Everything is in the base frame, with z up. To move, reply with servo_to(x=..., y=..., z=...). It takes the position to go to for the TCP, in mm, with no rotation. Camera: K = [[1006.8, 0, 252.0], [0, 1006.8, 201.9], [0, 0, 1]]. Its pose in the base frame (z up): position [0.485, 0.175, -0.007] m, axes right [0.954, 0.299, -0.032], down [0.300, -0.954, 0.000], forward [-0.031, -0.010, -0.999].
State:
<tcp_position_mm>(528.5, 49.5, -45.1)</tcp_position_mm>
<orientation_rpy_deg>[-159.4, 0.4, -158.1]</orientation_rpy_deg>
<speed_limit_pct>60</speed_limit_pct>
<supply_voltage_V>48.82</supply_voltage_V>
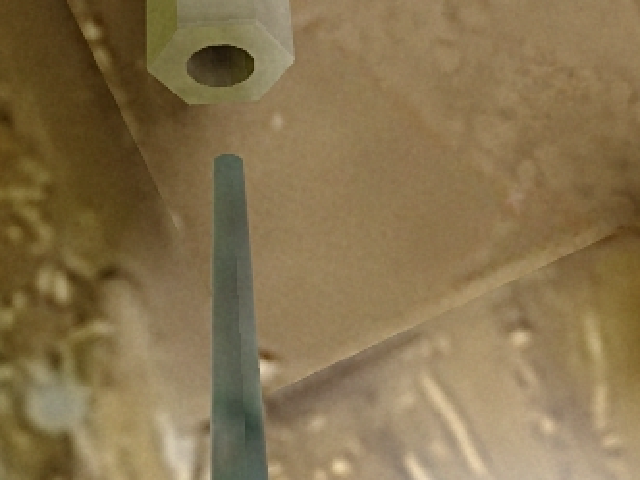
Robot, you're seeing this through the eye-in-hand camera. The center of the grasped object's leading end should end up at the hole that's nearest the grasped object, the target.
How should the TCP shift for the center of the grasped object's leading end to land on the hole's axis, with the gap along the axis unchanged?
servo_to(x=528.0, y=50.3, z=-43.4)
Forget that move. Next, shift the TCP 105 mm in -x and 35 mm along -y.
servo_to(x=423.5, y=14.5, z=-45.1)
